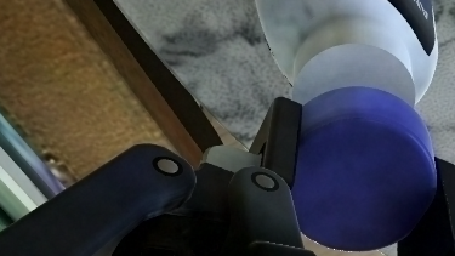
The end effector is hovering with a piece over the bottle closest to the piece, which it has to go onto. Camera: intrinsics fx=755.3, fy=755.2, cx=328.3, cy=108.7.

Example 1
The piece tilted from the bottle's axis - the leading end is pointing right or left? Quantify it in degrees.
0°
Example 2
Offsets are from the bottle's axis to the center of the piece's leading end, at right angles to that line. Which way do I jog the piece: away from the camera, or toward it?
toward
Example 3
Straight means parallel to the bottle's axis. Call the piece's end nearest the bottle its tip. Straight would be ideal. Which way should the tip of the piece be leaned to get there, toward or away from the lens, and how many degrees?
Toward the lens, 6°
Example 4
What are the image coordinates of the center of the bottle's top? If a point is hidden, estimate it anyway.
(353, 99)
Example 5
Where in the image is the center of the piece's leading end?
(355, 156)
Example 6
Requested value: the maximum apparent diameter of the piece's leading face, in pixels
152 px
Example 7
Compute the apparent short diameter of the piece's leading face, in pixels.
134 px
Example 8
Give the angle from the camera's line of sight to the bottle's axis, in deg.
33°
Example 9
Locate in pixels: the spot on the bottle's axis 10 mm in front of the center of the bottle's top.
(355, 119)
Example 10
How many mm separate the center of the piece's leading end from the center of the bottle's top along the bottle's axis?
24.2 mm
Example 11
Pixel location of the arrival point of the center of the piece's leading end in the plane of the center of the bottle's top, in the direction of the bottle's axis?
(352, 104)
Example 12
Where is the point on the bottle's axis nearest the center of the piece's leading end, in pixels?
(357, 150)
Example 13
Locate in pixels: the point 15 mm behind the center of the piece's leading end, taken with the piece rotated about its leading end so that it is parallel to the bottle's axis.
(358, 193)
